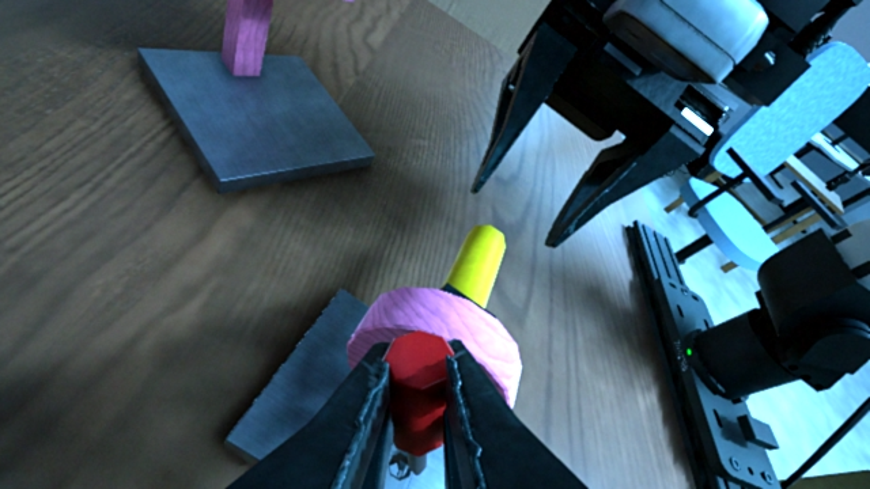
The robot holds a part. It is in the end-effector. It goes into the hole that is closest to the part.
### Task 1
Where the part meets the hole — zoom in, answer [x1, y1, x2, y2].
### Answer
[360, 349, 500, 489]
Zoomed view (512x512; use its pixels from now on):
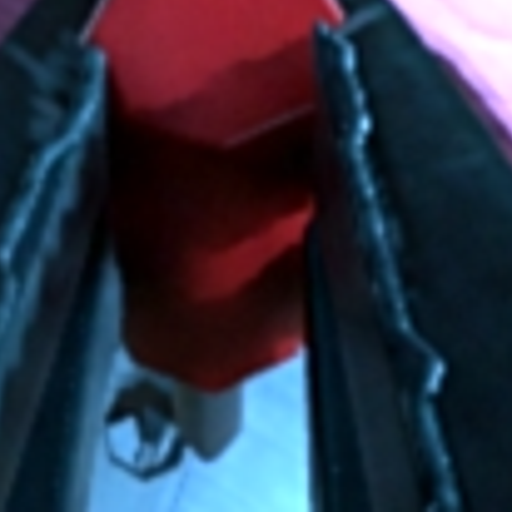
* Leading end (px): (208, 448)
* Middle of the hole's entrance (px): (146, 421)
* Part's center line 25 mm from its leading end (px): (212, 298)
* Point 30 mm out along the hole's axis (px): (305, 350)
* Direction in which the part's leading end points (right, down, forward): [-0.04, 0.79, 0.61]
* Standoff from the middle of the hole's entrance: 14 mm
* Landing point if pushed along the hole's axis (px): (140, 474)

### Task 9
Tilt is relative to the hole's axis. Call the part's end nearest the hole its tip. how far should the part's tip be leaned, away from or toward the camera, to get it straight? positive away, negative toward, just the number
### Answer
-19.2°

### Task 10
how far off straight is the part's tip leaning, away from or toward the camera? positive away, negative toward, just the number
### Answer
+19.2°

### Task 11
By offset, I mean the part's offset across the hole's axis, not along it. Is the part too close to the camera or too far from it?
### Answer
Too close

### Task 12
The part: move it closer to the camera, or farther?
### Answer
Farther

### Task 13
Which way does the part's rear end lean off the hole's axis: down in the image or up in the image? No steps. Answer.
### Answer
Up

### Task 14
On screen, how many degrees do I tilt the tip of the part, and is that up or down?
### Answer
21.4°, up
